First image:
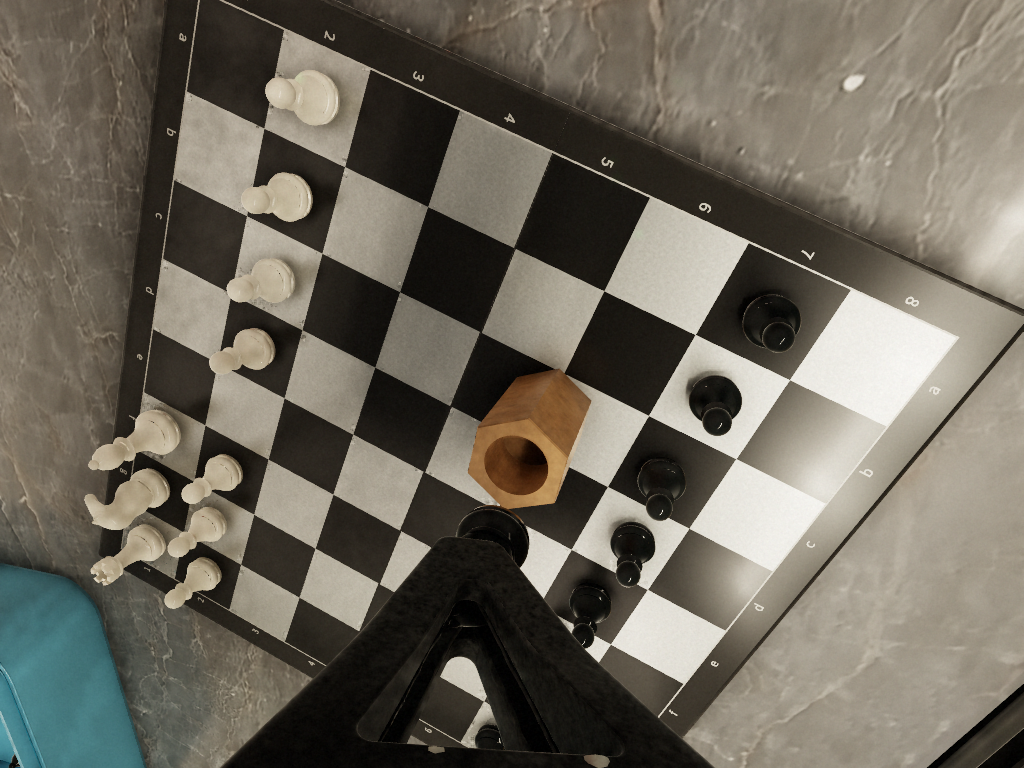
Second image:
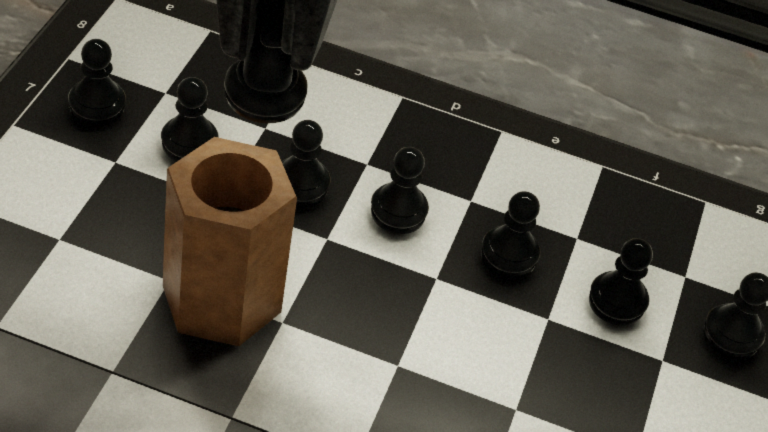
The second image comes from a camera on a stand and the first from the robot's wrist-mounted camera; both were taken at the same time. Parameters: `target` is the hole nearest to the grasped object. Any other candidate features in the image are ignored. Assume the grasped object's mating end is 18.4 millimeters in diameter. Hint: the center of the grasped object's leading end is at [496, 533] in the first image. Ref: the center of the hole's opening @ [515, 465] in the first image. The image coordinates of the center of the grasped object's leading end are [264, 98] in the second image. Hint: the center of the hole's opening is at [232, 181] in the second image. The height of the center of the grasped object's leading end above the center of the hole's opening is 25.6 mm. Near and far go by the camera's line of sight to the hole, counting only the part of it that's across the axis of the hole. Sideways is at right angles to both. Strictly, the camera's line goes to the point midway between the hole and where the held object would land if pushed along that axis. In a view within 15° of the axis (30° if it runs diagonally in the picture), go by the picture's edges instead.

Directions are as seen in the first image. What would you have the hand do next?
Move the grasped object 4.1 mm left and 4.4 mm towards the camera. Then push it straight in.
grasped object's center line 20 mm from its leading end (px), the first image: [471, 584]
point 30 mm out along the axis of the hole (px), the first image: [483, 522]
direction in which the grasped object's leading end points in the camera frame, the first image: [0.26, -0.35, 0.90]
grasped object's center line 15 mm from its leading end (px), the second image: [270, 47]
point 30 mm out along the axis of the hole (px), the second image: [240, 87]
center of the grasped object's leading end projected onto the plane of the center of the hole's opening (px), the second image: [256, 177]
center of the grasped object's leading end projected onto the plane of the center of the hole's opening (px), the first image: [522, 484]

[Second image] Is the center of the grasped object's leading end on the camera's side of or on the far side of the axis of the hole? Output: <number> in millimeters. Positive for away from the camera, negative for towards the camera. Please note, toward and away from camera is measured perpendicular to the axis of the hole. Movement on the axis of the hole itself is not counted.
2.2

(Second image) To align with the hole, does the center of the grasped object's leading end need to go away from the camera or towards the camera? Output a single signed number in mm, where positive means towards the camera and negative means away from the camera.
2.2
